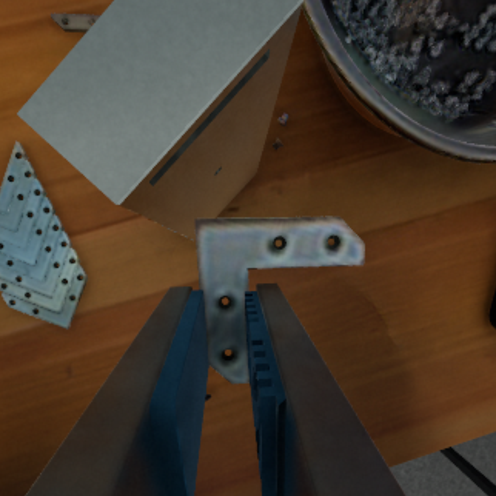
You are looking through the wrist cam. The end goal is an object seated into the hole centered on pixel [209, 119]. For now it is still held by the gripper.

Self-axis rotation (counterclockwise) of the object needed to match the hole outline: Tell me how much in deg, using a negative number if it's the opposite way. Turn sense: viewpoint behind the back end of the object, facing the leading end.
0
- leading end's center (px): (194, 218)
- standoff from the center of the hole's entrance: 12.0 mm
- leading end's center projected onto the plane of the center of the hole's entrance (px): (157, 183)
